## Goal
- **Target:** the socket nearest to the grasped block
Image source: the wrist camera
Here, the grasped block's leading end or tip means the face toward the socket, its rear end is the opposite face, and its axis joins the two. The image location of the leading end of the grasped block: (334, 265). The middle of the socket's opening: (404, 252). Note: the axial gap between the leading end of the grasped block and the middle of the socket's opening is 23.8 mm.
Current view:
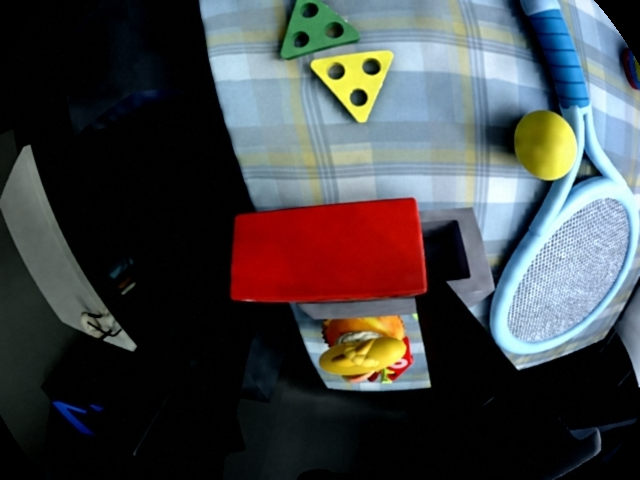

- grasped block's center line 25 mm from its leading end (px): (323, 252)
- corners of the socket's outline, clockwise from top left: (341, 229), (457, 219), (471, 278), (341, 289)
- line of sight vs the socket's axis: 26 degrees
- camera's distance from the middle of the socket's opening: 12.8 cm
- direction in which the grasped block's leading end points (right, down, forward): [0.20, 0.26, 0.95]
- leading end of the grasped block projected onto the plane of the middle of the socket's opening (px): (343, 284)

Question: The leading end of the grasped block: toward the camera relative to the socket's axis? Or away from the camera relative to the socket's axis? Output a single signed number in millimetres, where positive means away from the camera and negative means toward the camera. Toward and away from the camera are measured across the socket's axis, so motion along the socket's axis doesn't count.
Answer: -14.0

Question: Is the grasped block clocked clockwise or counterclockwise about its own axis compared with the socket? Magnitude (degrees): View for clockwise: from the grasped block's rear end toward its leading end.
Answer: 0 degrees

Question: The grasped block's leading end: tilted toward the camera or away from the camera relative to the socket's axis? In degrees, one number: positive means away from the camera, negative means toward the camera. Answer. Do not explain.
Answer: 14

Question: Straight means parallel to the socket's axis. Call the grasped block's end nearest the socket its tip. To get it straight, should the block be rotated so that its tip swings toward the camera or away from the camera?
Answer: Toward the camera
